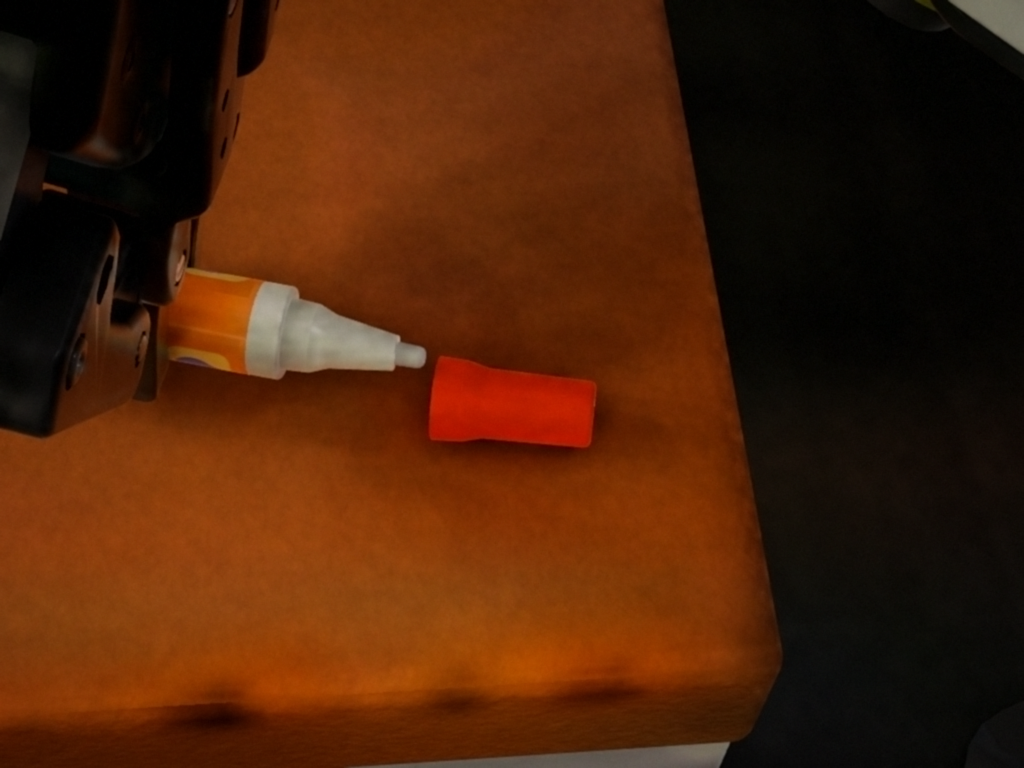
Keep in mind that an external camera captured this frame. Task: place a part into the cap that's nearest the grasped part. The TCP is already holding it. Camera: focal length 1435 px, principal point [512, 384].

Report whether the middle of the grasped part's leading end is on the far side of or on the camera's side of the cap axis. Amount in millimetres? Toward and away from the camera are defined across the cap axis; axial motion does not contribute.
7.1 mm to the camera's side
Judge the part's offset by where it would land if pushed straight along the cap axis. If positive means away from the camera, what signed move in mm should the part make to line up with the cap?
+7.1 mm
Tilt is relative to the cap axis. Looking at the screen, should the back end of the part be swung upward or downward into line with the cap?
downward
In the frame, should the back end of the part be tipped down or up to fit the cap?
down
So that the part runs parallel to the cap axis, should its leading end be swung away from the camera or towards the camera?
Towards
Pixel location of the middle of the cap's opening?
[435, 397]
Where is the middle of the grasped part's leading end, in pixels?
[425, 358]
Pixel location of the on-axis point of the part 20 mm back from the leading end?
[309, 337]
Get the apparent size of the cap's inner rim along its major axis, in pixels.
72
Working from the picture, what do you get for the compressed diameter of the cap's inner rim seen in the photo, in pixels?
8
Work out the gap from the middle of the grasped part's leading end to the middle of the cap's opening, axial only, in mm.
1.7
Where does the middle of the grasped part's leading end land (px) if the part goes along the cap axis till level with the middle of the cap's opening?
[435, 359]
